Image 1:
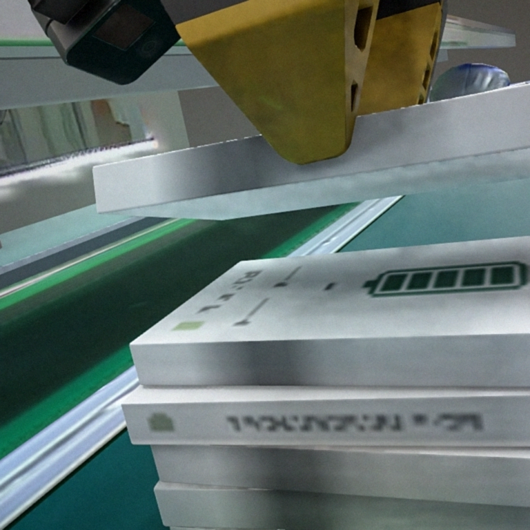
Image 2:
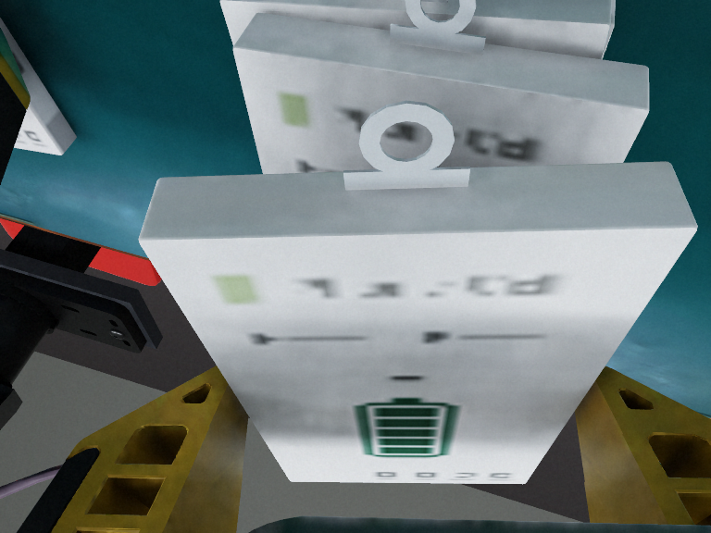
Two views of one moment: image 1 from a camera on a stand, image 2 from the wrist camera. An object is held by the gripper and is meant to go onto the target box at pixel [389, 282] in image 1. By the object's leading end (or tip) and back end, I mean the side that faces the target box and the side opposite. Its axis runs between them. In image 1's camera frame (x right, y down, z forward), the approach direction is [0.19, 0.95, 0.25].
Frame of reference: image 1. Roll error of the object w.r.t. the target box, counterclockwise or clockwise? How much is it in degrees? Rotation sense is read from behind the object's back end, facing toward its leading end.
2 degrees counterclockwise

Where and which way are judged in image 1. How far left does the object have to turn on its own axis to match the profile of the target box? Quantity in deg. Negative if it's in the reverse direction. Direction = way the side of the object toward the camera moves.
2

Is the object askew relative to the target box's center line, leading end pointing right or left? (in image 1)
left

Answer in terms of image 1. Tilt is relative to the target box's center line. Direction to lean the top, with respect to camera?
Toward the camera.

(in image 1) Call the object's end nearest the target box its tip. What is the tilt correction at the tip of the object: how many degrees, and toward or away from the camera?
14° away from the camera

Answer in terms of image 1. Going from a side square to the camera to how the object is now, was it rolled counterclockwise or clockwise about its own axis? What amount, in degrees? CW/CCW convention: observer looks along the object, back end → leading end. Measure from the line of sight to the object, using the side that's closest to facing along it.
11 degrees clockwise

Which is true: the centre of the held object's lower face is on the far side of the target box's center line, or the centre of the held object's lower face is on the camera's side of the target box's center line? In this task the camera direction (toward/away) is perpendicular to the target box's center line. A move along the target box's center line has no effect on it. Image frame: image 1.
far side

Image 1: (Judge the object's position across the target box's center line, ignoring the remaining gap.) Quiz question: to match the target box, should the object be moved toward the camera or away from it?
Toward it
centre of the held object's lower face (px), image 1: (367, 189)
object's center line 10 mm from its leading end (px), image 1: (364, 155)
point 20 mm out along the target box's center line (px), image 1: (379, 215)
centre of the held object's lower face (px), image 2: (405, 359)
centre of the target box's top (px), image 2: (409, 275)
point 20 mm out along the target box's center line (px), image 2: (392, 336)
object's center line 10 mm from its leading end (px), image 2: (406, 397)
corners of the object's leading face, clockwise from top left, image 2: (156, 175), (672, 159), (520, 444), (293, 443)
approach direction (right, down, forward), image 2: [0.28, -0.80, 0.54]
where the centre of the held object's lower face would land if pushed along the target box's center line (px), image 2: (427, 272)
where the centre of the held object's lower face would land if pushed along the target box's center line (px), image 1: (380, 277)
